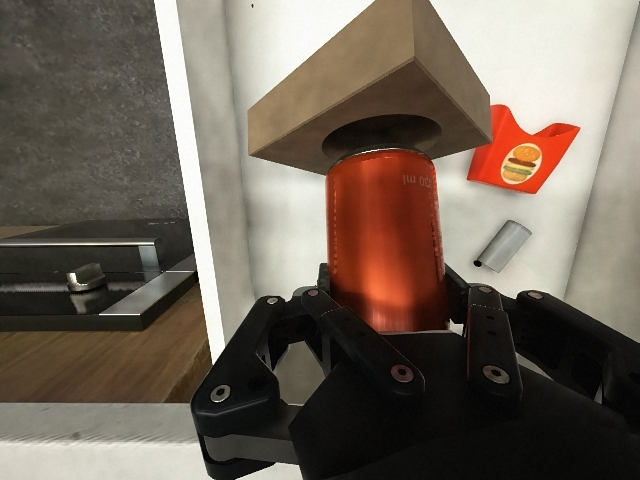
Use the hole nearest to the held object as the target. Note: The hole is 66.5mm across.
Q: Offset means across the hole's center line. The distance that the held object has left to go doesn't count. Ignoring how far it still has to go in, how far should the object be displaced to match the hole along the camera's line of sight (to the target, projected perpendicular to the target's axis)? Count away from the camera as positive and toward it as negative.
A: -12.1 mm
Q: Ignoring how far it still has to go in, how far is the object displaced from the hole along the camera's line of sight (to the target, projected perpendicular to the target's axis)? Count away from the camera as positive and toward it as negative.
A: +12.1 mm
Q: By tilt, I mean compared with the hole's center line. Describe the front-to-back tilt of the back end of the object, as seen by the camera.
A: Leaning toward the camera
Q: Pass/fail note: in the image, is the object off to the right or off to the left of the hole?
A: Off to the left
